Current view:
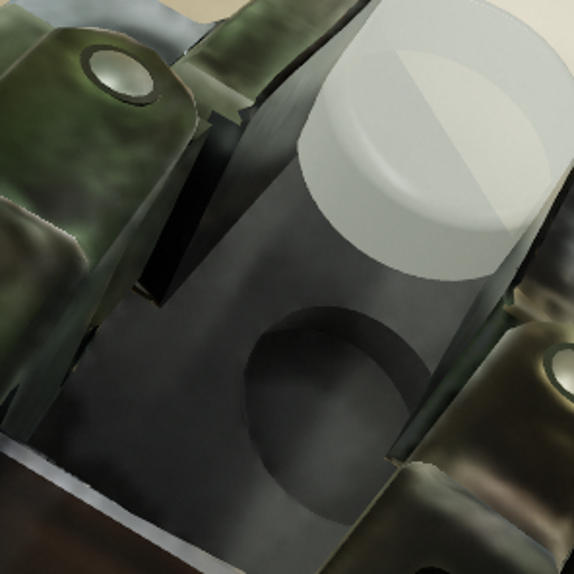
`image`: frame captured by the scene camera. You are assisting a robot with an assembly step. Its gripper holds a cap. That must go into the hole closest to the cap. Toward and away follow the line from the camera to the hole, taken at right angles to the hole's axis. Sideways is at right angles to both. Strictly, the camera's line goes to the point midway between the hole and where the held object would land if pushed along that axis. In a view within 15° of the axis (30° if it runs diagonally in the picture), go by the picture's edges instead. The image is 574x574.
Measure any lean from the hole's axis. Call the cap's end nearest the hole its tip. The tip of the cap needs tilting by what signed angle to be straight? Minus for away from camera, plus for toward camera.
+10.8°
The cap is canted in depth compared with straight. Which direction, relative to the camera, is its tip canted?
Away from the camera
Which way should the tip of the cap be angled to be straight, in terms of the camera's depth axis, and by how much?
Toward the camera, 10.8°
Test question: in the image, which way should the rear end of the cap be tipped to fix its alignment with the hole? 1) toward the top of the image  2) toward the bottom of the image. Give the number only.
2
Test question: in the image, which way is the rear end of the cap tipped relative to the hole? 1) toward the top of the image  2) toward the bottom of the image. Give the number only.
1
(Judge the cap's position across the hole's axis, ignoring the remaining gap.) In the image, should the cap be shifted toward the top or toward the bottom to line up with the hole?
Toward the bottom
